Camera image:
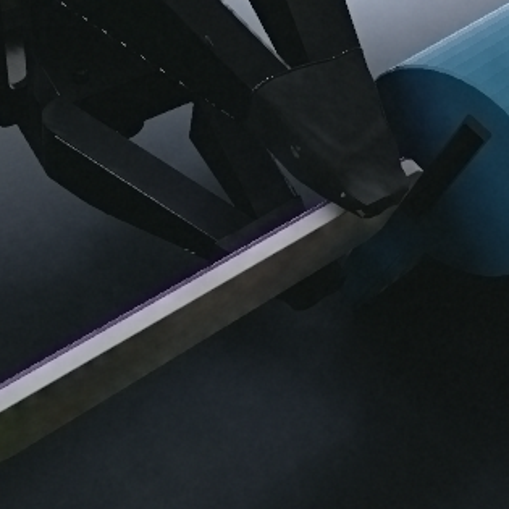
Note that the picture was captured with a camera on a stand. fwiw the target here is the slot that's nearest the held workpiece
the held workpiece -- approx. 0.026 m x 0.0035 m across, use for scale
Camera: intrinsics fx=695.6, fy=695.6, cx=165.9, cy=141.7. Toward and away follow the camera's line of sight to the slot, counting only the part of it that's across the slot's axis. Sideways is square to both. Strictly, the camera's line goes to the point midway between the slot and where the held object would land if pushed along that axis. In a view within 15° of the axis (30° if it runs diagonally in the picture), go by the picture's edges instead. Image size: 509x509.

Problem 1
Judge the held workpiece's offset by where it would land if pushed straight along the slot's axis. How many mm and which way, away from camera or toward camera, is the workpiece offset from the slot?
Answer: 5.3 mm away from the camera.

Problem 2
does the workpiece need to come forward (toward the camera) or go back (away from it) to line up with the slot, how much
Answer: forward, 5.3 mm

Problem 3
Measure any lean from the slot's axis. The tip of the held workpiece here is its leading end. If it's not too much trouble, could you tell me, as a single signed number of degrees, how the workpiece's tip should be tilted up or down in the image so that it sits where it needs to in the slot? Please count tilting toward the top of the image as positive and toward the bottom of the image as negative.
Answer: +2.6°

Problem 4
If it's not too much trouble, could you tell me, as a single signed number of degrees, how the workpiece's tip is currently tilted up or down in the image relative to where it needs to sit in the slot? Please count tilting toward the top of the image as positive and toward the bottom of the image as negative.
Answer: -2.6°
